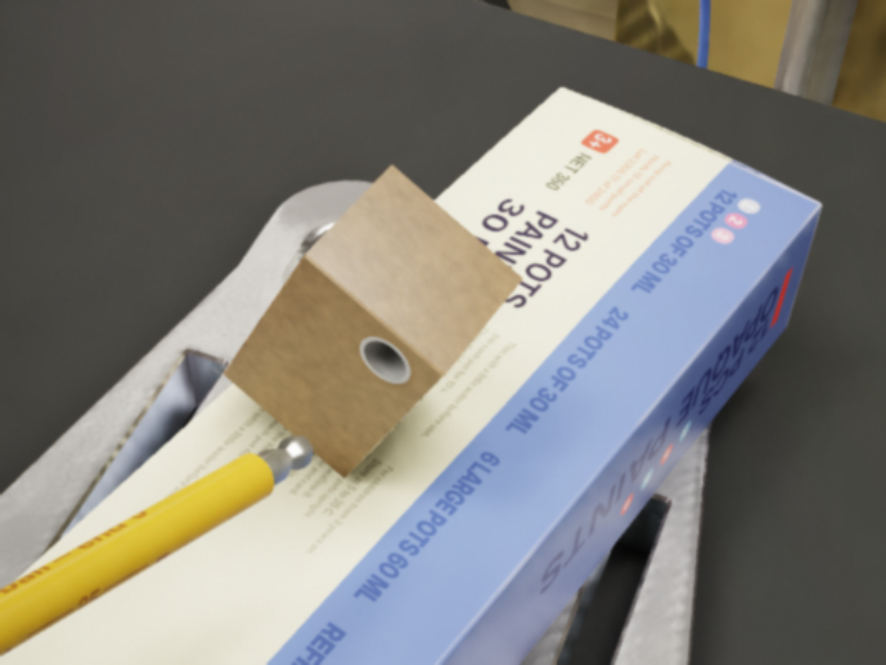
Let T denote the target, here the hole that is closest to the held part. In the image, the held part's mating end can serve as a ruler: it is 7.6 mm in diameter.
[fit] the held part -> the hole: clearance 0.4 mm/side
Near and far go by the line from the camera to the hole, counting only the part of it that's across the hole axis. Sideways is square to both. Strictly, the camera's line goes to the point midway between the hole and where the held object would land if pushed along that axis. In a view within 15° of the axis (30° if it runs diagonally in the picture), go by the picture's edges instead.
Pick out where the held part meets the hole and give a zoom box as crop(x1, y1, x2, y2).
crop(100, 230, 490, 620)
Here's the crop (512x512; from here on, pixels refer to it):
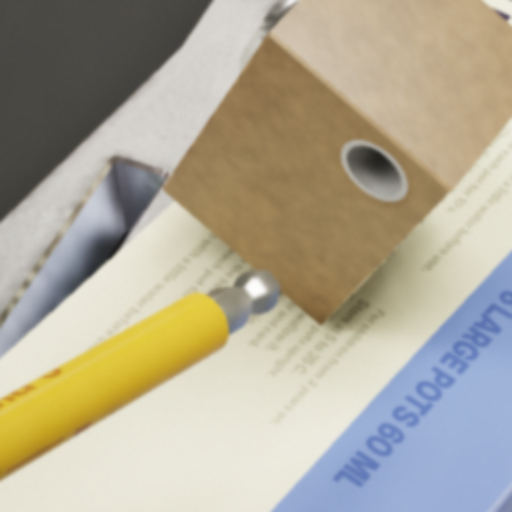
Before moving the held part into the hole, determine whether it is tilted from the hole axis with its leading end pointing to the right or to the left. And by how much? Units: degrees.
14 degrees right
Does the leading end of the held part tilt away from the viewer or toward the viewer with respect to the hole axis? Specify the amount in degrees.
15 degrees away
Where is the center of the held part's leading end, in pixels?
x=268, y=285
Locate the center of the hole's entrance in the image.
x=374, y=171
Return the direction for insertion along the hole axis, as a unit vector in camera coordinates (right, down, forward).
[0.51, -0.62, 0.60]
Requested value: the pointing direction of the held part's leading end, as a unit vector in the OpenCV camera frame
[0.56, -0.31, 0.77]
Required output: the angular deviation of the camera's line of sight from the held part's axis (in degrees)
47
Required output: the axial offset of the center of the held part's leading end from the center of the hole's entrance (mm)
23.1
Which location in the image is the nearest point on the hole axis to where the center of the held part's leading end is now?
x=273, y=288
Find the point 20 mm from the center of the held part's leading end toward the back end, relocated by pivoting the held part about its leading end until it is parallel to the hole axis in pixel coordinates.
x=171, y=397
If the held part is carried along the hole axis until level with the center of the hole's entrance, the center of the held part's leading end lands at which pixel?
x=368, y=168
